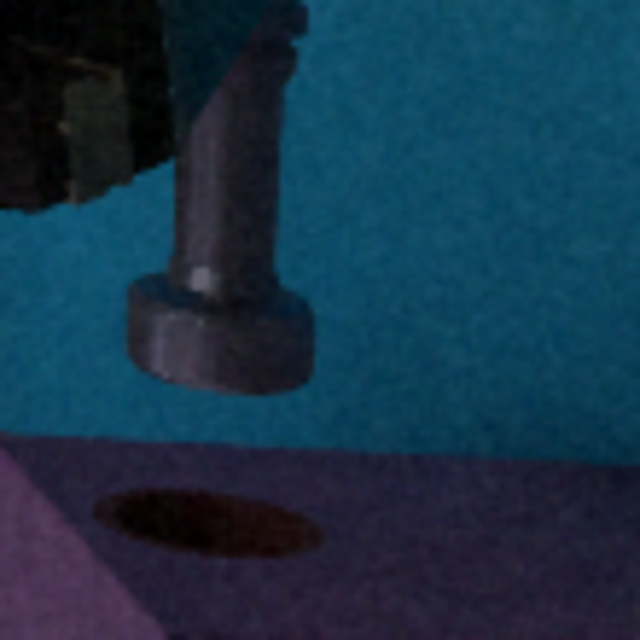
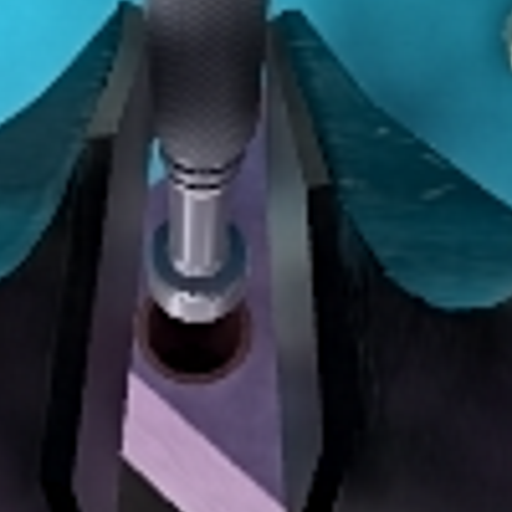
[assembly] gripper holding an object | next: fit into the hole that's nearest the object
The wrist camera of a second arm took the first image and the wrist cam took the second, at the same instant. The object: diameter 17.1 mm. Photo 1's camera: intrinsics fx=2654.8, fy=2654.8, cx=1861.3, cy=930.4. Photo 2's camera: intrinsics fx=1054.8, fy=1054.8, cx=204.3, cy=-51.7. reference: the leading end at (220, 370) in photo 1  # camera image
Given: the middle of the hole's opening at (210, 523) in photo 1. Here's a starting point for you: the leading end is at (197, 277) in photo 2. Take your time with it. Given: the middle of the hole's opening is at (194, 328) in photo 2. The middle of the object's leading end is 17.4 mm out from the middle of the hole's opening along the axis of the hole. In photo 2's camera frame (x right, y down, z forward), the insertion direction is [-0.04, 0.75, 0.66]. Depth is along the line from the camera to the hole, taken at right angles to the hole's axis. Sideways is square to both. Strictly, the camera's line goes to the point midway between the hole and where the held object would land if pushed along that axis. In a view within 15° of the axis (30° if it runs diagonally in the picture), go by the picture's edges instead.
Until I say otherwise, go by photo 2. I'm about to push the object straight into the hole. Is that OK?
Yes. It's lined up and straight, so push it straight in.
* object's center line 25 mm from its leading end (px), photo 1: (229, 138)
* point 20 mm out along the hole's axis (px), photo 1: (223, 346)
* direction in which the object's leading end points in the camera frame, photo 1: [-0.27, 0.89, 0.38]
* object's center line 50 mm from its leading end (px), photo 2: (204, 93)
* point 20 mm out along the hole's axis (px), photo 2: (197, 268)
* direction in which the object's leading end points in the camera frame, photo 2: [-0.02, 0.73, 0.68]
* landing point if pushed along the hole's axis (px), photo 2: (194, 329)
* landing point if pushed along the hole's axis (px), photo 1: (209, 524)
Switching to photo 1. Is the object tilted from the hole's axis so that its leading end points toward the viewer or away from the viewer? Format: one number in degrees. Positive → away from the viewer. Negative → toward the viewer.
+1
